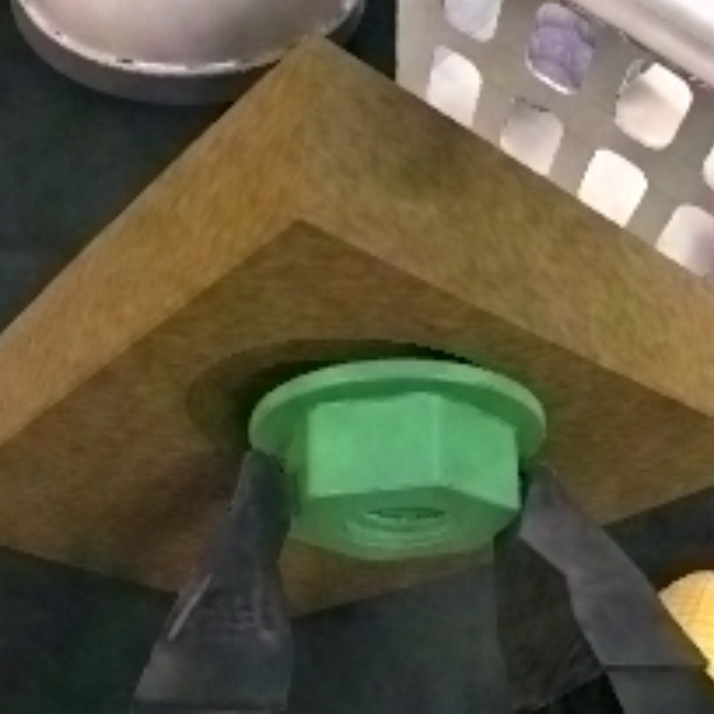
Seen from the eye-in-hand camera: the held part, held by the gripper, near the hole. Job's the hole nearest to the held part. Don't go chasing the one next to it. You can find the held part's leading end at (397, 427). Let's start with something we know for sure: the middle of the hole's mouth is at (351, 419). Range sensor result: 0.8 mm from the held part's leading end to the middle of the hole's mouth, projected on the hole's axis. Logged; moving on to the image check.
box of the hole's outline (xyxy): [184, 338, 517, 478]
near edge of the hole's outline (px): (347, 337)
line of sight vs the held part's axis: 65°
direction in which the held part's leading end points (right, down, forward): [-0.05, -0.75, 0.66]
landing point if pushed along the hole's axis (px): (397, 421)

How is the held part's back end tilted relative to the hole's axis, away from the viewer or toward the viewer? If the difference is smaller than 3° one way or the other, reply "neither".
neither

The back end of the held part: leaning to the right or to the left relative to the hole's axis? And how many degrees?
right, 1°
